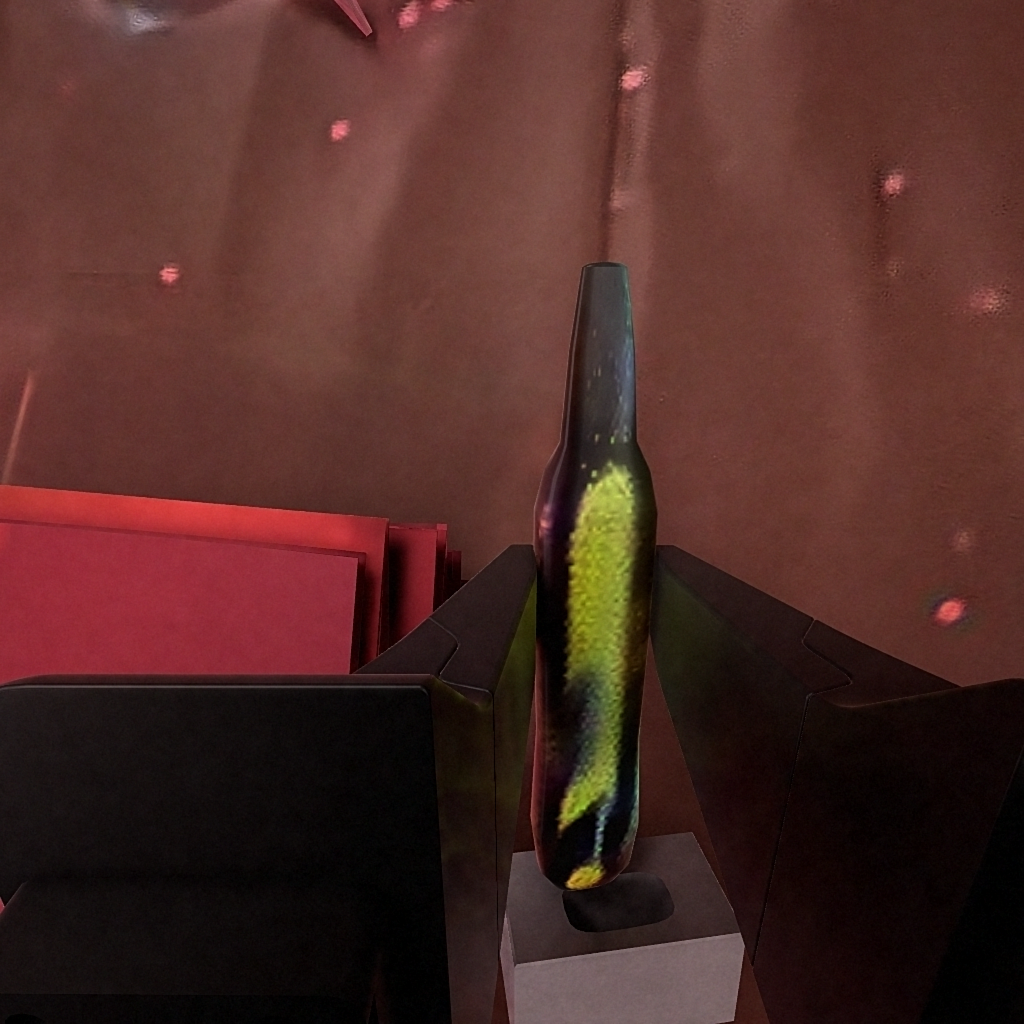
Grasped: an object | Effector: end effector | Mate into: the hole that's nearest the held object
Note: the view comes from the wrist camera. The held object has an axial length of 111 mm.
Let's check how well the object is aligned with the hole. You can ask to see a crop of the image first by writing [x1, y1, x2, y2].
[260, 470, 810, 1020]
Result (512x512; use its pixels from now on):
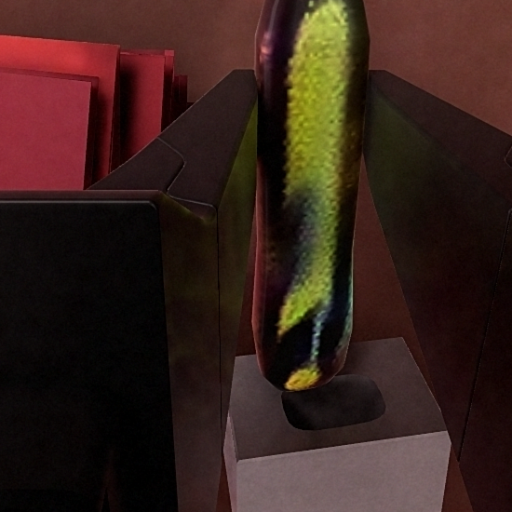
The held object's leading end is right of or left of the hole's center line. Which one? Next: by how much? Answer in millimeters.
7.1 mm left
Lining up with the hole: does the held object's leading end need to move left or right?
Right
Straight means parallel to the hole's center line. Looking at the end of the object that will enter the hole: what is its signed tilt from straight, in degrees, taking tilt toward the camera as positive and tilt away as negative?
-3°
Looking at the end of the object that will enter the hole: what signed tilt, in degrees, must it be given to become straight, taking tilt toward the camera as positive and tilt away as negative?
3°
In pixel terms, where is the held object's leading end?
x=299, y=381
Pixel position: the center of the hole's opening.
x=333, y=401
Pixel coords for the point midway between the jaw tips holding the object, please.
x=295, y=98
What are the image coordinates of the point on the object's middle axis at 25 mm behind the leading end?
x=303, y=285
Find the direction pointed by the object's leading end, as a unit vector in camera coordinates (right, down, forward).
[0.01, 0.93, 0.36]
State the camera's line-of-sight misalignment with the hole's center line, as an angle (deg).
42
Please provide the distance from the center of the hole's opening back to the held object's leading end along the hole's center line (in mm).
3.7
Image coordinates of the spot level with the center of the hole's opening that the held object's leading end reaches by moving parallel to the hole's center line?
x=298, y=395
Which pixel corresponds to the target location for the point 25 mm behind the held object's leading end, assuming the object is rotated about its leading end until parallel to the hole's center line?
x=303, y=281
